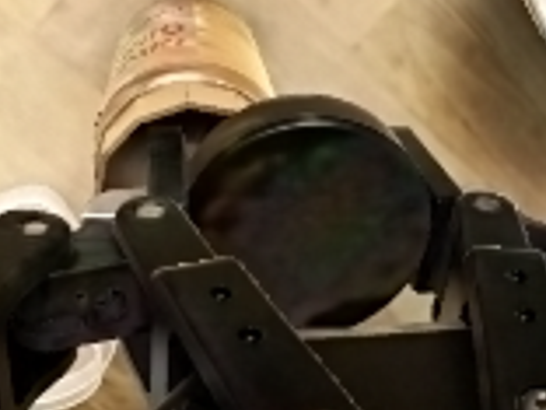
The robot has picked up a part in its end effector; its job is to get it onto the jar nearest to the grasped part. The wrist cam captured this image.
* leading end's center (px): (297, 203)
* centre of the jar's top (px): (194, 195)
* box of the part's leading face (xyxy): [178, 92, 412, 299]
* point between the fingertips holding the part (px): (278, 162)
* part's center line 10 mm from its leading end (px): (305, 228)
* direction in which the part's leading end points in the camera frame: [0.00, -0.29, 0.96]
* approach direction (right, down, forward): [-0.01, -0.29, 0.96]
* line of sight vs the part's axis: 30.6°
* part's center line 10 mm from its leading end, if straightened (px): (306, 228)
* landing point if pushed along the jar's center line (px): (291, 185)
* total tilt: 0.8°
